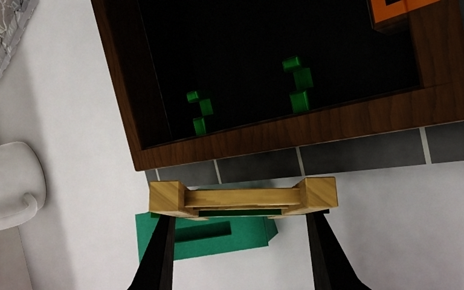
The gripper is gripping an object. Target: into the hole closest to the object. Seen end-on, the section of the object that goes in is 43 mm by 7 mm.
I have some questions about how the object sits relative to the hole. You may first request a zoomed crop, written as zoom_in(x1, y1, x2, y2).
zoom_in(100, 40, 350, 290)
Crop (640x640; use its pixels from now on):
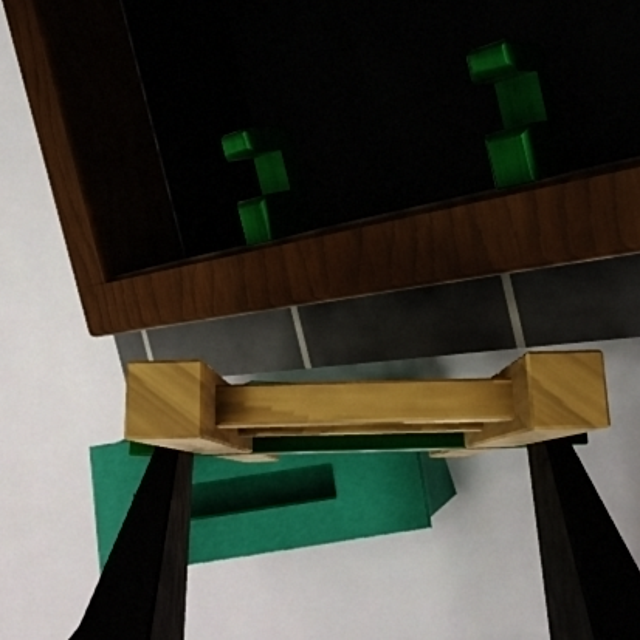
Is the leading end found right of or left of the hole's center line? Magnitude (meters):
right, 0.0256 m
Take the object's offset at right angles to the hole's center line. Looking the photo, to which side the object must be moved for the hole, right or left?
Left
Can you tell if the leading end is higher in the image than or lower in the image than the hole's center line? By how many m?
higher, 0.0117 m
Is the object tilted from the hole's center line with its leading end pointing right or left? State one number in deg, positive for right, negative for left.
0
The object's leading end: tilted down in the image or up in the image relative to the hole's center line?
down
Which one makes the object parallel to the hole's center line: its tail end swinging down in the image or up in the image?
down
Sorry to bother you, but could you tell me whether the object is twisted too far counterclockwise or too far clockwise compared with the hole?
Clockwise
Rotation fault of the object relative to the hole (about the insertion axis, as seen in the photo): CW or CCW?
CW
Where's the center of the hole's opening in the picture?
[234, 495]
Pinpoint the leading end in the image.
[353, 440]
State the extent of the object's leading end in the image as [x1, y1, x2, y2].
[242, 419, 465, 461]
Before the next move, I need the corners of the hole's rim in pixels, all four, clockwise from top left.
[133, 492], [331, 462], [337, 498], [136, 529]
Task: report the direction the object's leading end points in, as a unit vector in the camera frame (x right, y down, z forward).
[0.01, 0.25, 0.97]
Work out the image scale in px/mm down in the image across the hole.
4.8
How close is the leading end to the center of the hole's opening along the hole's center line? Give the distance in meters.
Hard to tell when looking along the axis: probably 0.0100 to 0.0290 m. A look from the side would settle it.
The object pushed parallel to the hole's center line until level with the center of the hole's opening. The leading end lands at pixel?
[352, 440]
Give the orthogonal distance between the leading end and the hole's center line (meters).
0.0282 m
